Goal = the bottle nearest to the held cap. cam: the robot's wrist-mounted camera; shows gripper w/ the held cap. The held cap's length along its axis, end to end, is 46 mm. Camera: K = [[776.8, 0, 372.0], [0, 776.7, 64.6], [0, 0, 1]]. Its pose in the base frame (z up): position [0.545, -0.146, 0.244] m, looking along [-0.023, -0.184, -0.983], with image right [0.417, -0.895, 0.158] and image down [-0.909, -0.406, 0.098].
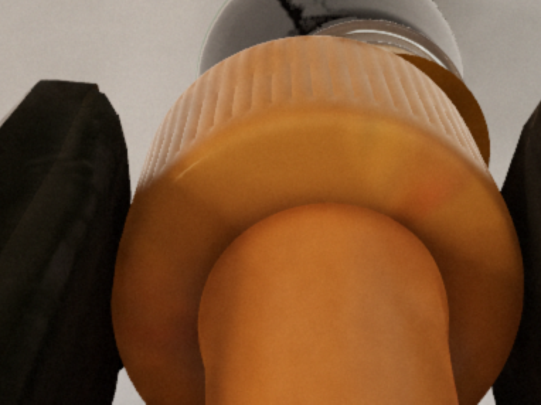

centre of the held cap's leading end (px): (313, 195)
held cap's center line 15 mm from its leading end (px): (321, 276)
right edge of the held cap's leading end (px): (476, 191)
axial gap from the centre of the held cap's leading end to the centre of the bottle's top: 20 mm
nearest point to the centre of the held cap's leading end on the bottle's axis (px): (429, 199)
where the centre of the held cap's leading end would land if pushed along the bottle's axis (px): (299, 151)
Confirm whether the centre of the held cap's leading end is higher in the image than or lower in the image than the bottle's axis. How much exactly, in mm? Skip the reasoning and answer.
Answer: 1 mm higher
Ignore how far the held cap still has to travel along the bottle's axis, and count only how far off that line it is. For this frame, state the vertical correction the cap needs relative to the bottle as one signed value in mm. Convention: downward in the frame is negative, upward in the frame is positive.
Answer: -1 mm
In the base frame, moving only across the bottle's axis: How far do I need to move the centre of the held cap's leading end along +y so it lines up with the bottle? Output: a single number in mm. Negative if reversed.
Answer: -11
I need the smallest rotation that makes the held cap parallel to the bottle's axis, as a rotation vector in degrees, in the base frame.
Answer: [-1, 9, 0]
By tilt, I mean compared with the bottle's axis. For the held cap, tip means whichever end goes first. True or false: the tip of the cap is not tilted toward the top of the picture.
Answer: False
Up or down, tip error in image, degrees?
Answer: Up 9°
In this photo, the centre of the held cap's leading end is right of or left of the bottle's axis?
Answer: left
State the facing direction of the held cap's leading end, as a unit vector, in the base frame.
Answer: [0.16, 0.02, -0.99]
